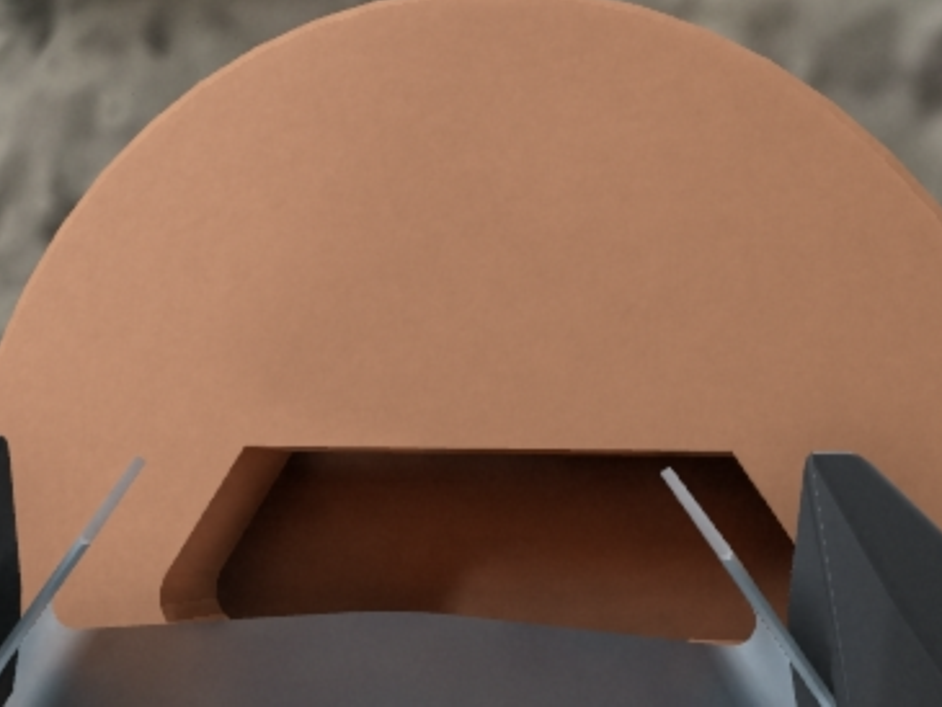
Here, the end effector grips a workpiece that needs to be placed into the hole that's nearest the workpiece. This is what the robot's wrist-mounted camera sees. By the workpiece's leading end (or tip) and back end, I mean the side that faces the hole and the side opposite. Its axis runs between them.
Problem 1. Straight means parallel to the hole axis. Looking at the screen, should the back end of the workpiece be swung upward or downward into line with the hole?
upward
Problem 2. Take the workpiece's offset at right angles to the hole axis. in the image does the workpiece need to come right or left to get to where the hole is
right
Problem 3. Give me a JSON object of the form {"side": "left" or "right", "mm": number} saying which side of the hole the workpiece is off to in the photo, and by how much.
{"side": "left", "mm": 2.8}
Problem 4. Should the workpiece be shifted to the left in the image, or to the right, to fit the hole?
It should be shifted to the right.
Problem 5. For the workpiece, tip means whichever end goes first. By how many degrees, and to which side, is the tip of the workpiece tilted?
11° to the left
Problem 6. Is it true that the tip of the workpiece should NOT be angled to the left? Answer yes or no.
yes
